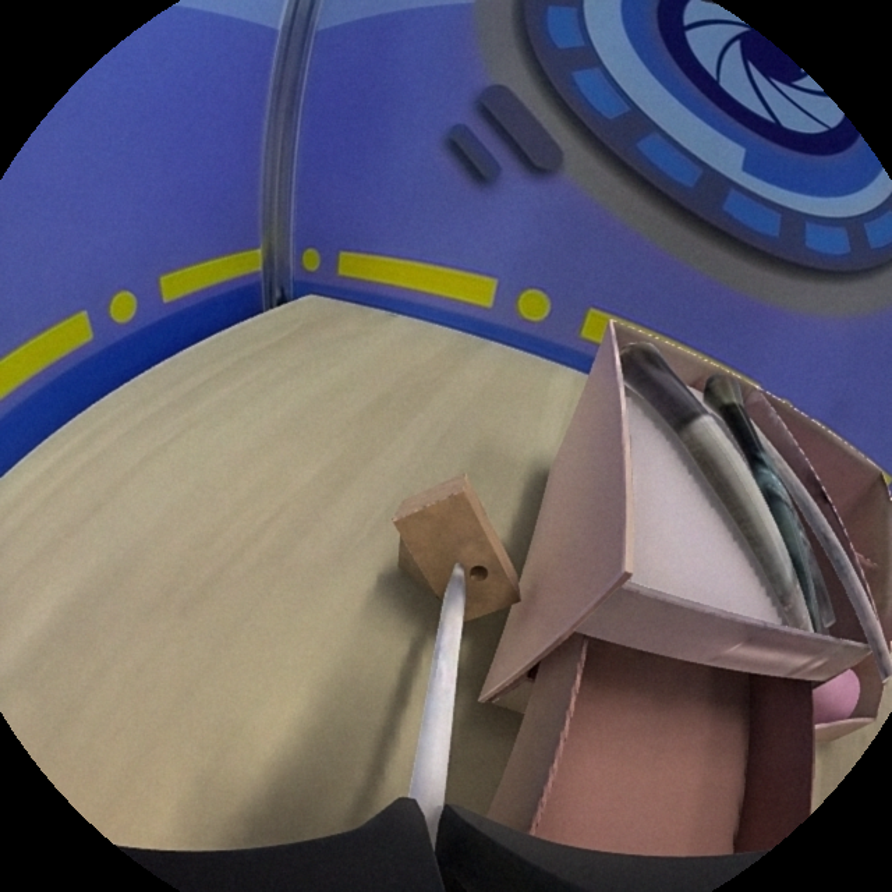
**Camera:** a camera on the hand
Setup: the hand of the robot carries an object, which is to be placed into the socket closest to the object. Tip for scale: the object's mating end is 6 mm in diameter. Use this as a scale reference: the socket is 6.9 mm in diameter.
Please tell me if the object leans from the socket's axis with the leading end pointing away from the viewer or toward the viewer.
toward

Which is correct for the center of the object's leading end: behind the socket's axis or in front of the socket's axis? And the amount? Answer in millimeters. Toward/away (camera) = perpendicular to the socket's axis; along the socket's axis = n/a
3 mm in front

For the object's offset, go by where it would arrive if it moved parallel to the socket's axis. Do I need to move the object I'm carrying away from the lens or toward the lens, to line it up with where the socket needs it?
I need to move it away from the lens.
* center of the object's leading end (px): (459, 566)
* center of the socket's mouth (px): (478, 573)
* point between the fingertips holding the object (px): (422, 826)
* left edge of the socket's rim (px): (469, 572)
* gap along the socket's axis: 1 mm
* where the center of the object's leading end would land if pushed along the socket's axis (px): (459, 564)
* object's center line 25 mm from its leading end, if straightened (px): (453, 610)
